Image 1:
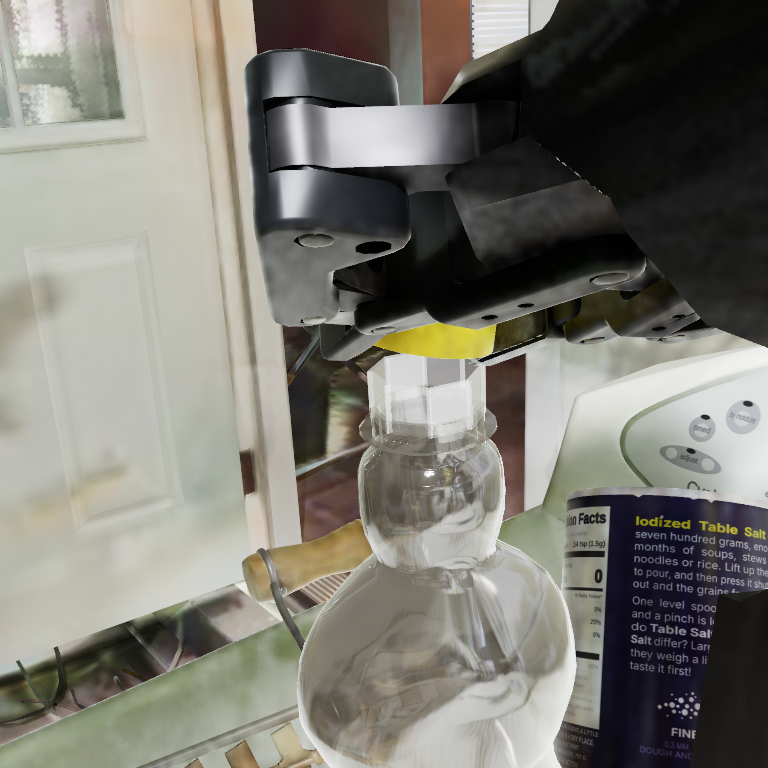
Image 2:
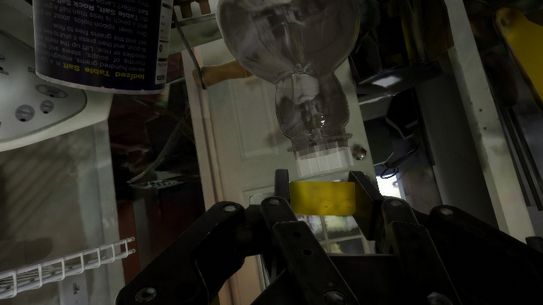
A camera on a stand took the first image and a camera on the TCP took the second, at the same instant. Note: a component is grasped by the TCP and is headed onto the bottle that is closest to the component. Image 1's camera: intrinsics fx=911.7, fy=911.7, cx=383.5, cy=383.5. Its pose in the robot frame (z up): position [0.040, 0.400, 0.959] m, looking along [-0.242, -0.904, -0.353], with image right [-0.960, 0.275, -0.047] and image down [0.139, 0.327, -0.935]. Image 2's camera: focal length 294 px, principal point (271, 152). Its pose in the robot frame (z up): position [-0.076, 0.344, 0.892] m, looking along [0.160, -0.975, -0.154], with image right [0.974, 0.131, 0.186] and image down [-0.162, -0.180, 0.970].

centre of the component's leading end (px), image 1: (424, 342)
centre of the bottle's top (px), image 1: (425, 367)
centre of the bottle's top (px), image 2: (325, 171)
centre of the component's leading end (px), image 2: (321, 182)
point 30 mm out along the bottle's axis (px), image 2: (338, 230)
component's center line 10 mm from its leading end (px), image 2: (321, 201)
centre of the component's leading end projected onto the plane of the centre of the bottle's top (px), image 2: (319, 173)
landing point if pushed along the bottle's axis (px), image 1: (424, 359)
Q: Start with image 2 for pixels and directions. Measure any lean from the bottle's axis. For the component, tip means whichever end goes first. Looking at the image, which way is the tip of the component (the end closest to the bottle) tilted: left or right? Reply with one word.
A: right
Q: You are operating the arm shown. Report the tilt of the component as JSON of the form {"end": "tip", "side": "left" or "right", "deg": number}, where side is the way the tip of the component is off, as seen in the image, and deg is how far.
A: {"end": "tip", "side": "right", "deg": 11}
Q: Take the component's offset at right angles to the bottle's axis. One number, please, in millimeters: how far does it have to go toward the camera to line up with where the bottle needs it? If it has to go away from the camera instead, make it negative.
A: +4.9 mm
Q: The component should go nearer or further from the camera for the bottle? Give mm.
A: Nearer, 4.9 mm.
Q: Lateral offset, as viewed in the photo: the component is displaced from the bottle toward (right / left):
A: Left
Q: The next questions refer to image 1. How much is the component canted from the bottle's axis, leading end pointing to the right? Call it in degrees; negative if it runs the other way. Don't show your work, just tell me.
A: -9
